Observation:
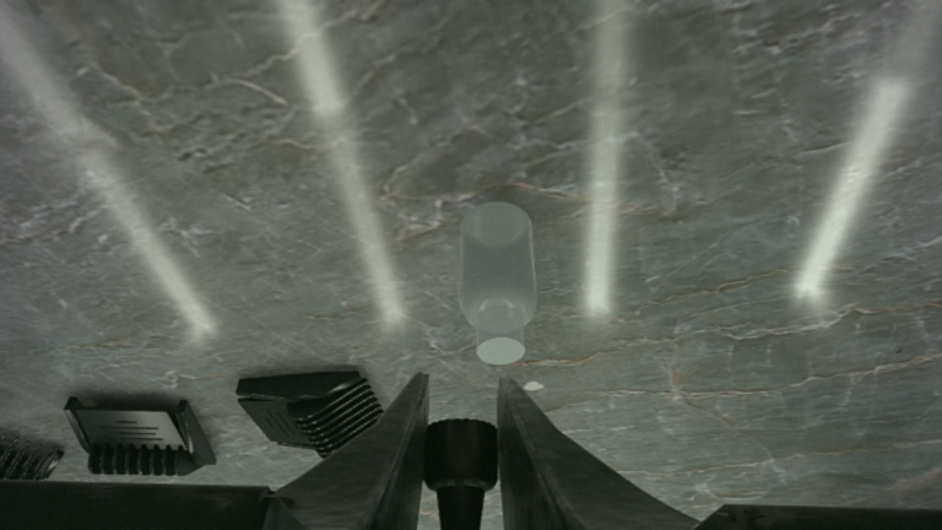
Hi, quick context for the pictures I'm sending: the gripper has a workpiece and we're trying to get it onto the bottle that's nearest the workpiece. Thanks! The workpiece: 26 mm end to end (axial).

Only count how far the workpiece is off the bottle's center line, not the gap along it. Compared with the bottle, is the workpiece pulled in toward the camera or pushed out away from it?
Pulled in

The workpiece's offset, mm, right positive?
-9.2 mm

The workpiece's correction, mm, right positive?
9.2 mm

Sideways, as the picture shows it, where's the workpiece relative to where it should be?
Too far left

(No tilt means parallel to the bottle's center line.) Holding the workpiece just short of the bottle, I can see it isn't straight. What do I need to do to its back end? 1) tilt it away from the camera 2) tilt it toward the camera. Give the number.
2
